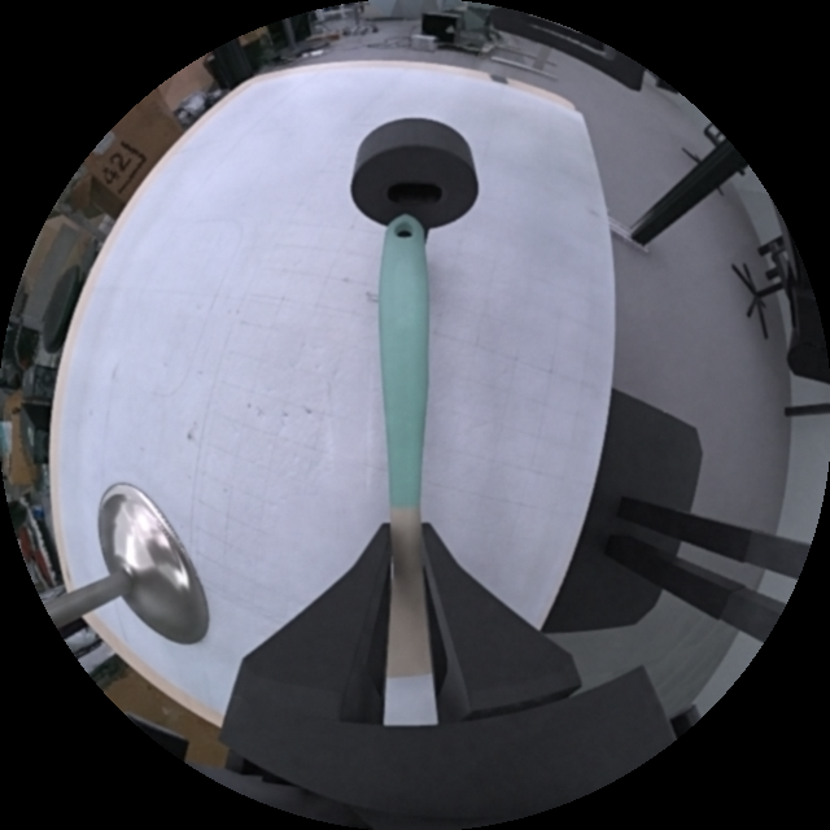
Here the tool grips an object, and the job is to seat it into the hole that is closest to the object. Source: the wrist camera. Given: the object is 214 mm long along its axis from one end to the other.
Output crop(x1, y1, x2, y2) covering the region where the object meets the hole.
crop(300, 130, 530, 360)
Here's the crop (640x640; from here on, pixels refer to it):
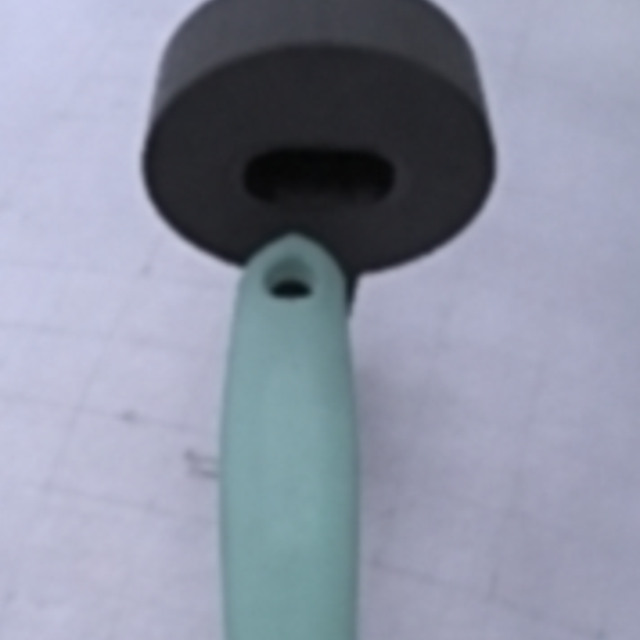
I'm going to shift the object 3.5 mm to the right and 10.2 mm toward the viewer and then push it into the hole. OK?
Not yet. Swing the object's rear end 7 degrees toward the viewer, pivoting on its leading end. Then make that move, and guide it straight in.
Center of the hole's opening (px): x=319, y=178
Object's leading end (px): x=293, y=245
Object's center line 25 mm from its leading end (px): x=293, y=397
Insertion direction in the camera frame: [-0.01, -1.00, 0.05]
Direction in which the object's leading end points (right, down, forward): [-0.01, -1.00, -0.06]
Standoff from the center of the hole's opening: 4.1 mm
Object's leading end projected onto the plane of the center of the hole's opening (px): x=293, y=226
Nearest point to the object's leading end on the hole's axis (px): x=319, y=197
